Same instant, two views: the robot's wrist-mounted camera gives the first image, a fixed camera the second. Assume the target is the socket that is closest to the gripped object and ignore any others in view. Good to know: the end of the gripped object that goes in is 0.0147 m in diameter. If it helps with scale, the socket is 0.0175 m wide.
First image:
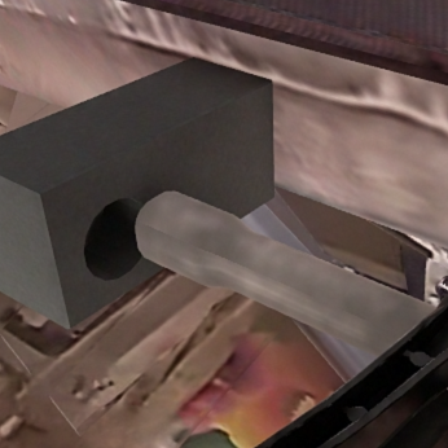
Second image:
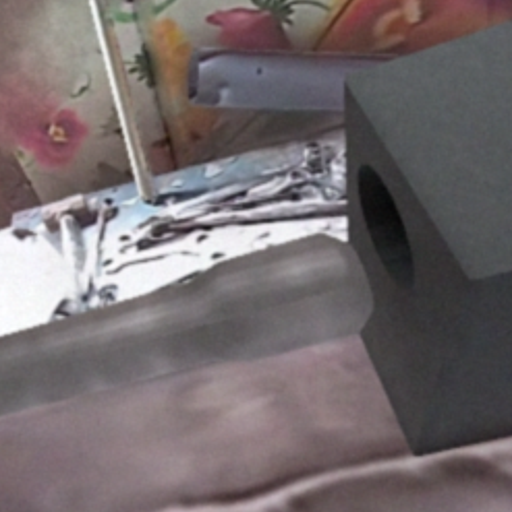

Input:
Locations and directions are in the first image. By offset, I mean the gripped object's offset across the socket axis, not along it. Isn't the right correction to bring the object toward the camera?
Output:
Yes

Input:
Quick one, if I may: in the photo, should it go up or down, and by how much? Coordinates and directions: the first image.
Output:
Down, 6 mm
